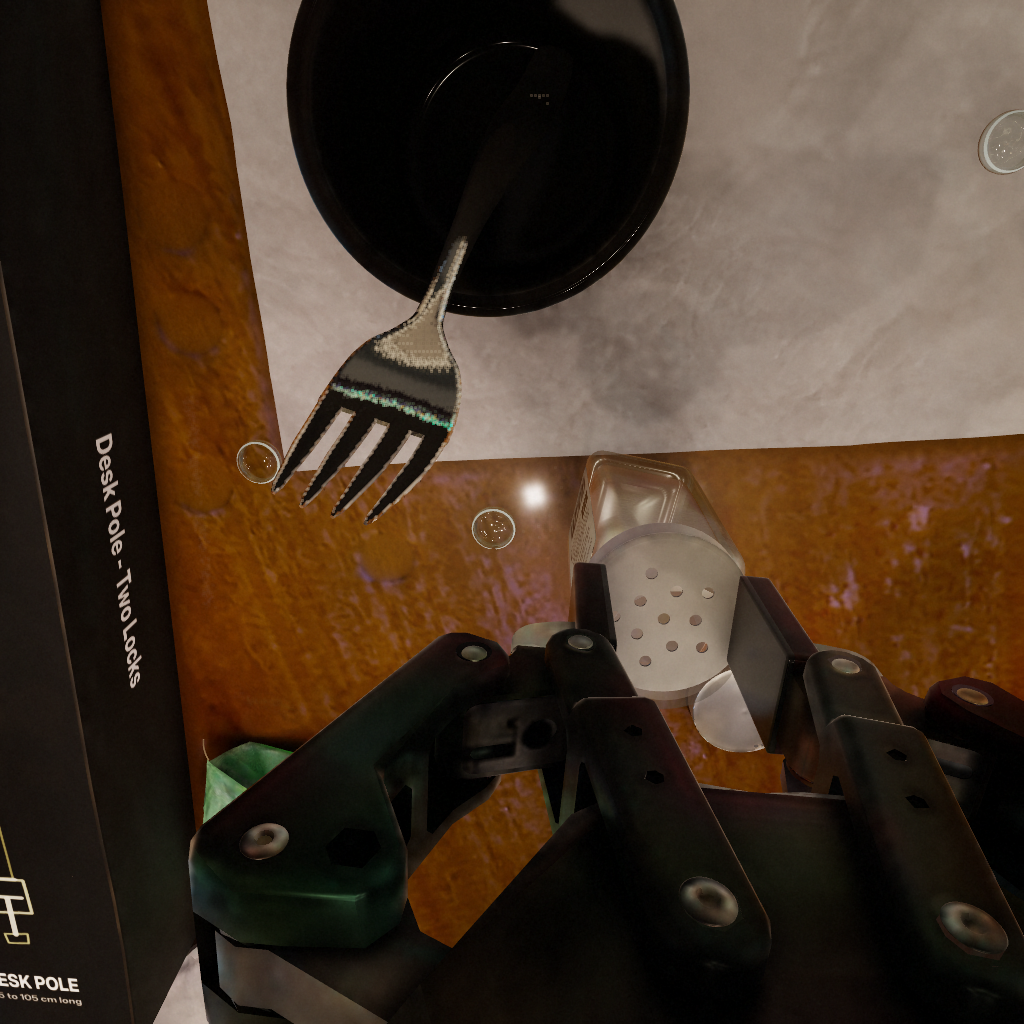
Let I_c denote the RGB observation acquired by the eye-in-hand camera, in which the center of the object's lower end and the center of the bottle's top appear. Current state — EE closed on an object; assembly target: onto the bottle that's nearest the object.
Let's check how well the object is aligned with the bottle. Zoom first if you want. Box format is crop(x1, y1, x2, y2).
crop(400, 420, 870, 890)
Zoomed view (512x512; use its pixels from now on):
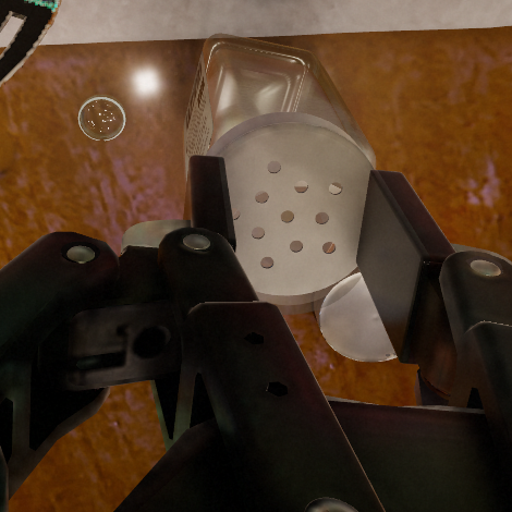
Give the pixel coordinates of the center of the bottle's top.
(291, 247)
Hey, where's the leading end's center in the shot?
(282, 197)
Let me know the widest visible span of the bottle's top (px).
163 px
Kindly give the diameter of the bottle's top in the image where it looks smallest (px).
138 px
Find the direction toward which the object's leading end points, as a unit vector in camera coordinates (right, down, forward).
[0.05, -0.27, 0.96]
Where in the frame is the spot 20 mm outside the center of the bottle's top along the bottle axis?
(304, 297)
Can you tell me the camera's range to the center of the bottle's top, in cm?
19.2 cm
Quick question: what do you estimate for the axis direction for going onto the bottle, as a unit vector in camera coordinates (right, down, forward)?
[0.05, -0.35, 0.93]
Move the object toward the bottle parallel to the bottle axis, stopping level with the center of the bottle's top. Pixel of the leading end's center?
(280, 191)
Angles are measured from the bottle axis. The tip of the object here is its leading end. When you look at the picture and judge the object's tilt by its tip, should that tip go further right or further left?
The tip should go further right.
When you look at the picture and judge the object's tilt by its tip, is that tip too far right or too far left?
The tip is too far left.
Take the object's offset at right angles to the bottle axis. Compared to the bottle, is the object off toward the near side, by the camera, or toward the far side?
Toward the near side, 15.1 mm.
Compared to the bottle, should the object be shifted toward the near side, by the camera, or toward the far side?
Toward the far side, 15.1 mm.
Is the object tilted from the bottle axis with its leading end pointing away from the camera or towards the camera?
Away
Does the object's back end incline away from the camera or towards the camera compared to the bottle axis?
Towards
